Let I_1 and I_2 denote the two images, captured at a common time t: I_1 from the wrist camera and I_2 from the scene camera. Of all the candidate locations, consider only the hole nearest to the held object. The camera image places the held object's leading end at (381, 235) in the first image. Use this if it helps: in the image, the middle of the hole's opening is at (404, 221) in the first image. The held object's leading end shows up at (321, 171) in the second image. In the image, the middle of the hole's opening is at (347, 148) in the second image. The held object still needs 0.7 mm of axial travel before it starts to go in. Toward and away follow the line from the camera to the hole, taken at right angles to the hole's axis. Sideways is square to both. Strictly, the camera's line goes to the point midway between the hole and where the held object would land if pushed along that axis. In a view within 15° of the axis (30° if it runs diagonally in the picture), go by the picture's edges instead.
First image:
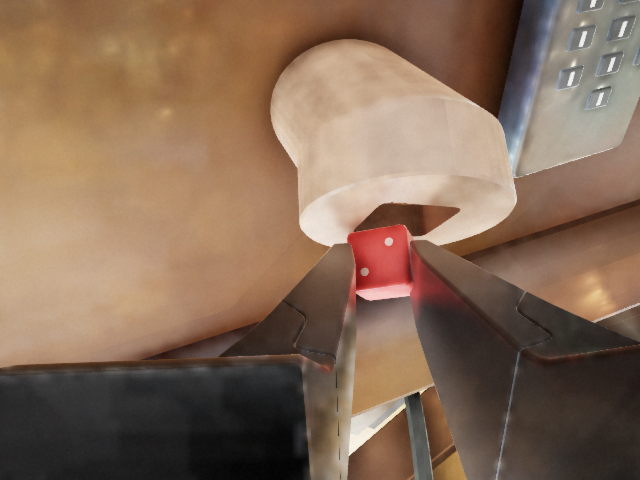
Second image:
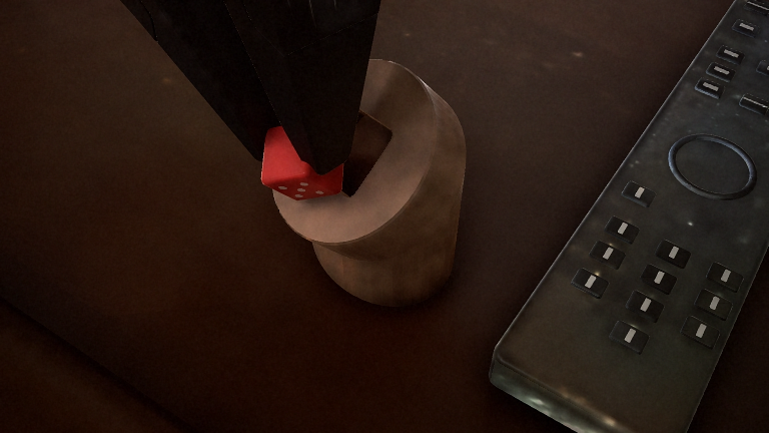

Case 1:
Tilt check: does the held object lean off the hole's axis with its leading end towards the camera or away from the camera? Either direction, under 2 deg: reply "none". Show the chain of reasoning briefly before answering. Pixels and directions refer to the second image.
Leading end at (321, 171)
10 mm back along its center line: (296, 157)
If it were straight, that would be at (296, 156)
The difference has a component of 0.1 px towards the camera
At about 3.16 px/mm, that's 0.1 / 3.16 = 0.0 mm
Its tail end leans asin(0.0 / 10) = 0° that way
Answer: none

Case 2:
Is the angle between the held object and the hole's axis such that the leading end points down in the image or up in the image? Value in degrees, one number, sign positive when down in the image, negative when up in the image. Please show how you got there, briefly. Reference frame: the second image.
Leading end at (321, 171)
10 mm back along its center line: (296, 157)
If it were straight, that would be at (296, 156)
The difference has a component of 0.2 px down in the image
At about 4.37 px/mm, that's 0.2 / 4.37 = 0.0 mm
Its tail end leans asin(0.0 / 10) = 0° that way
Answer: 0

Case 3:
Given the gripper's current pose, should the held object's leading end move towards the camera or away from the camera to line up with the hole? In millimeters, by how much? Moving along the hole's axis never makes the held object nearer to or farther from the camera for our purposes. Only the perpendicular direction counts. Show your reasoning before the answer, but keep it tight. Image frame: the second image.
The second image: leading end at (321, 171), hole at (347, 148)
The first image: leading end at (381, 235), hole at (404, 221)
Let g be the gap along the axis, d the offset away from the second image's camera, and s the offset downward in the second image
s ≈ 7.8 mm
In the second image it looks 2.3 mm out along the axis: 0.66 g + 0.75 d - 0.02 s = 2.3
In the first image it looks 2.7 mm out along the axis: 0.94 g - 0.14 d + 0.31 s = 2.7
Solving: g = 0.7 mm, d = 2.7 mm
Answer: towards, 2.7 mm

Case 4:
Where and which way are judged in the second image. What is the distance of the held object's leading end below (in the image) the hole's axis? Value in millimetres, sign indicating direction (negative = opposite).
7.8

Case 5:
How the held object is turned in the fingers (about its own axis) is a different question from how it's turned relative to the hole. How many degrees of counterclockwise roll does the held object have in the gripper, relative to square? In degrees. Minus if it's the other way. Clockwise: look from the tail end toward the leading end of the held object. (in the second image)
19

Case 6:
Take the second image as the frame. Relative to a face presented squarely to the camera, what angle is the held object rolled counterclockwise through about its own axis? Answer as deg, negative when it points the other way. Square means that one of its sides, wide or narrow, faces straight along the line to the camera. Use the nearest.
32

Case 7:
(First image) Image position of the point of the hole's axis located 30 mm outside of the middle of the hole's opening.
(420, 359)

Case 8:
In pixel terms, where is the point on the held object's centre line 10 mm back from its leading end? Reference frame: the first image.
(385, 276)

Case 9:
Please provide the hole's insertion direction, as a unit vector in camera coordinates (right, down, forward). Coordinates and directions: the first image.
[-0.05, -0.95, 0.32]

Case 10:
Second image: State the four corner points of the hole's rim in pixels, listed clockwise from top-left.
(345, 99), (396, 132), (350, 201), (302, 164)

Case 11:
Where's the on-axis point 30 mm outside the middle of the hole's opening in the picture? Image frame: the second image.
(266, 96)

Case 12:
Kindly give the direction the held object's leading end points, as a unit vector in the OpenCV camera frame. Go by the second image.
[0.52, 0.28, 0.81]

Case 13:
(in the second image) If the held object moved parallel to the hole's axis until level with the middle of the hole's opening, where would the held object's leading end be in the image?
(323, 172)

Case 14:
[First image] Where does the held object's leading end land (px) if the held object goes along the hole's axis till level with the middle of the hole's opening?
(381, 232)
